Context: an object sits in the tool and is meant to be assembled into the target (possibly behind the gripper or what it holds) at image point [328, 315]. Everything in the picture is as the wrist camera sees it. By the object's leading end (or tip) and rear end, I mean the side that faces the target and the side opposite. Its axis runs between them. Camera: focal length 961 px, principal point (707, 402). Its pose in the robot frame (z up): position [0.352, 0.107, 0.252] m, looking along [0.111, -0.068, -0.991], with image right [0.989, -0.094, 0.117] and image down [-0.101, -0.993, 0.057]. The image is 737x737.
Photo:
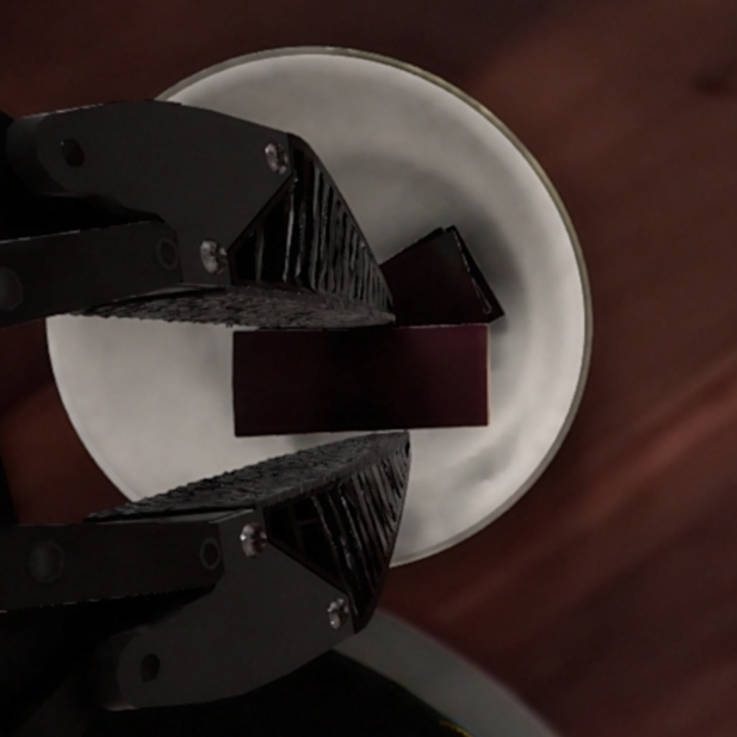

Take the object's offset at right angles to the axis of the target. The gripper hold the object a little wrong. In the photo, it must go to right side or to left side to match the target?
Left side

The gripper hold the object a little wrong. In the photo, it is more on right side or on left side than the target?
Right side

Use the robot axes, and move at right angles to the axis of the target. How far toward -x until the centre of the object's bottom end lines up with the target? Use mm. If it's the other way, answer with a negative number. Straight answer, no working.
+6.7

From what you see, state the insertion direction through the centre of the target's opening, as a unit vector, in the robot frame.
[0.00, 0.00, -1.00]

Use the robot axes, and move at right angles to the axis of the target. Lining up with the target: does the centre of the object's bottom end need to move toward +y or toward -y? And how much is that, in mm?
14.3 mm +y

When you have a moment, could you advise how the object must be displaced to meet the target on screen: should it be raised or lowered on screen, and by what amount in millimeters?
Raised, 13.6 mm

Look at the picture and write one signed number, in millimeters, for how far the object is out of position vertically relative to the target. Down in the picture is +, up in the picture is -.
+13.6 mm

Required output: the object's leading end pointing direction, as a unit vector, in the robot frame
[0.01, 0.00, -1.00]

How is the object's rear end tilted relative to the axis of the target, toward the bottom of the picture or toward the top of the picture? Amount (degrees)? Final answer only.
0°
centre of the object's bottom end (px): (365, 380)
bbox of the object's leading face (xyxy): [231, 323, 493, 437]
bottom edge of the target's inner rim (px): (333, 554)
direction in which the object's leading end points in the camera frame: [-0.11, -0.06, 0.99]
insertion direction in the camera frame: [-0.12, -0.06, 0.99]
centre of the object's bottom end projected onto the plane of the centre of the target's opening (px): (368, 379)
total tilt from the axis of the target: 0°
